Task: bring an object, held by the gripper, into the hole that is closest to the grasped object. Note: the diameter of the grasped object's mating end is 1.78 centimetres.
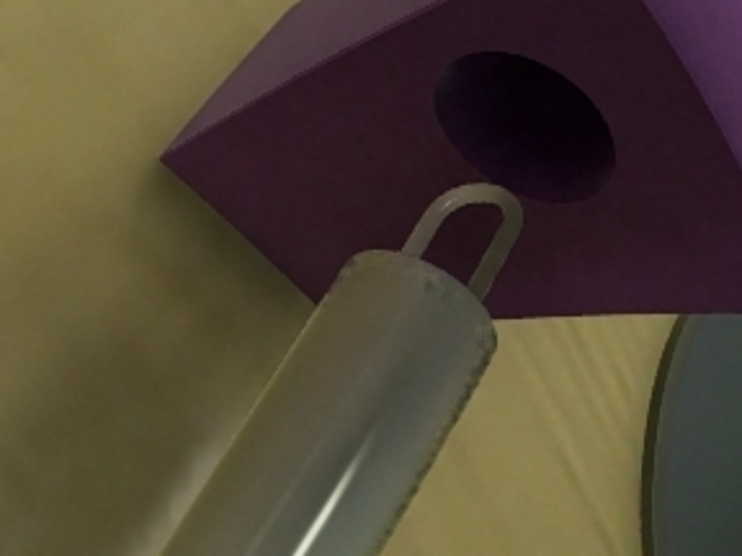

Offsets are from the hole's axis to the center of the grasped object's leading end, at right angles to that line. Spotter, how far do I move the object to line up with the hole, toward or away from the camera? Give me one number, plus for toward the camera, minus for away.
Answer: +8 mm
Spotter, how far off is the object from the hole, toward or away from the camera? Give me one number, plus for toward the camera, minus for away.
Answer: -8 mm
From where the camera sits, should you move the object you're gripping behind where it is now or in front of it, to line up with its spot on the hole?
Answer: In front
